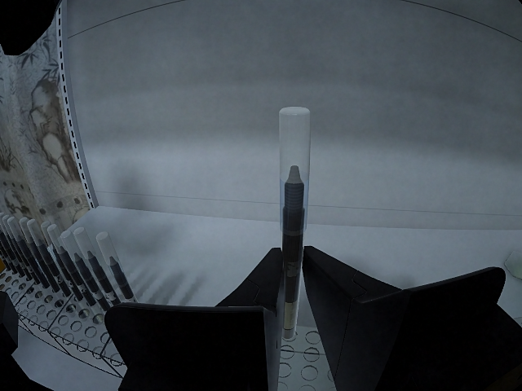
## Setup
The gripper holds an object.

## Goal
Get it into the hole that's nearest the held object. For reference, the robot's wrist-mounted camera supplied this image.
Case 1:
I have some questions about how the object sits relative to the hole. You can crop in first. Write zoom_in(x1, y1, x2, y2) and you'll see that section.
zoom_in(220, 270, 330, 380)
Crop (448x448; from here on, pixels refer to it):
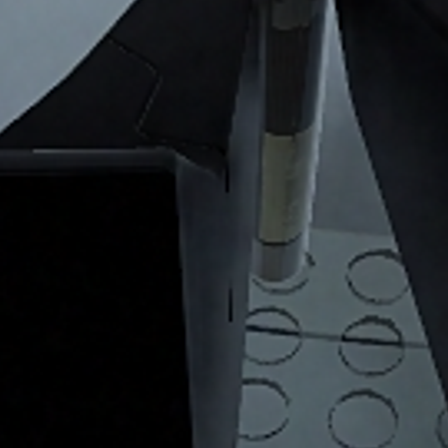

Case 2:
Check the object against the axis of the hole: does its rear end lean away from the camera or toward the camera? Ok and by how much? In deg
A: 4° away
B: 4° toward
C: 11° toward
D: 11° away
B

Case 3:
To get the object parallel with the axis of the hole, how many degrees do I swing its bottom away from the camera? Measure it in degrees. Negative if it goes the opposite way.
-4

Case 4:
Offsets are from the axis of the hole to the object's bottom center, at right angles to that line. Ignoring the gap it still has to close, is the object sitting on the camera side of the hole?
Yes

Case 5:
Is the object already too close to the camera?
Yes

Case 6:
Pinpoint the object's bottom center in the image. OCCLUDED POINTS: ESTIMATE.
(274, 259)

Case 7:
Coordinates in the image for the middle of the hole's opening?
(268, 333)

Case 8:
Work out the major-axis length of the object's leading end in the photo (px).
63 px

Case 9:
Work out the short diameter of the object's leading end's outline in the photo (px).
52 px

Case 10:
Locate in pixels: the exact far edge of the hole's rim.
(270, 306)

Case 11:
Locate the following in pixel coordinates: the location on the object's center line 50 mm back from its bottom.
(286, 64)

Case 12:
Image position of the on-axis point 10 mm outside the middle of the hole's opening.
(270, 308)

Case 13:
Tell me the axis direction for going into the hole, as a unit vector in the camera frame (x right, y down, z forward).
[0.04, 0.88, 0.47]

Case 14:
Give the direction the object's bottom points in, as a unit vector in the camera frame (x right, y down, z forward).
[0.05, 0.85, 0.52]

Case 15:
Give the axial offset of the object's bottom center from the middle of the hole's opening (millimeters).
34.2 mm

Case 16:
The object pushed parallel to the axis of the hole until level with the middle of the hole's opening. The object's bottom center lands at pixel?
(266, 353)

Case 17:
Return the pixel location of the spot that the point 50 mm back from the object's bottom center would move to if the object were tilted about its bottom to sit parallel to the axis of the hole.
(289, 44)
